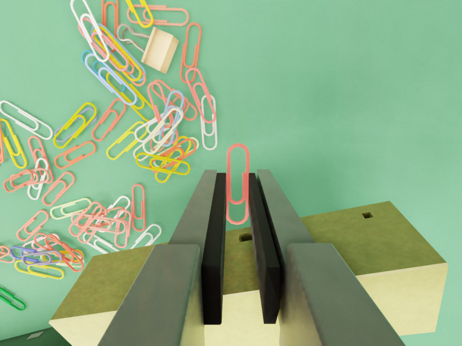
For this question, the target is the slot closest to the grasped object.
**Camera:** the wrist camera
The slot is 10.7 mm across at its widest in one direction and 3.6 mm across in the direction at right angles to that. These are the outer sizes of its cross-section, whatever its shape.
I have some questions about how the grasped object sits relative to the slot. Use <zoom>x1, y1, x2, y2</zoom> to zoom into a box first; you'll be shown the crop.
<zoom>130, 130, 280, 280</zoom>
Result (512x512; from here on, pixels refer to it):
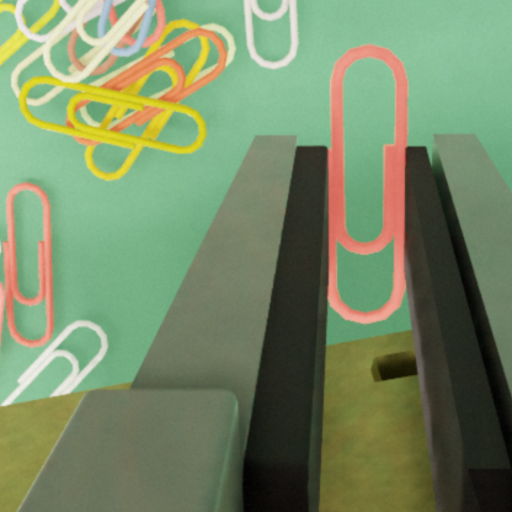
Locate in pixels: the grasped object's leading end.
(365, 324)
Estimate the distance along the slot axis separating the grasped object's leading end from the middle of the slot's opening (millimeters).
6.1 mm
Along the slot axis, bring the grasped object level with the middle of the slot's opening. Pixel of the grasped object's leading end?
(380, 368)
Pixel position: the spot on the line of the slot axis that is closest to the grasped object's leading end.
(408, 315)
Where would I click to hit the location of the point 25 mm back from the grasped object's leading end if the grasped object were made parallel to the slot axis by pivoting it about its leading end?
(292, 103)
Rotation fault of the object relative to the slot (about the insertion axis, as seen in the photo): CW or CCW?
CCW
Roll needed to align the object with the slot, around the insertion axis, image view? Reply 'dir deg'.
cw 3
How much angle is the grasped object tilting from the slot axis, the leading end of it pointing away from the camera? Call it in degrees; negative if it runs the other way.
-15
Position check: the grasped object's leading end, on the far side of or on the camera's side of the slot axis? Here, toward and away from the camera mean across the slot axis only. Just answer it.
far side
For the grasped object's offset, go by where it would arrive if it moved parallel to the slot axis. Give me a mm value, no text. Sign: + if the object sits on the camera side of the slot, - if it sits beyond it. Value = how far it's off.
-0.8
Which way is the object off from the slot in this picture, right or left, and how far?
Left, 4.3 mm
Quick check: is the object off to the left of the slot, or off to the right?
It's off to the left.
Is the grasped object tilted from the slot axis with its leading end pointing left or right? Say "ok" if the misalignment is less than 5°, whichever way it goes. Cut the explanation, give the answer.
left
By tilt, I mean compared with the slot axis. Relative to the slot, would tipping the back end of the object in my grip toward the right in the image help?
No
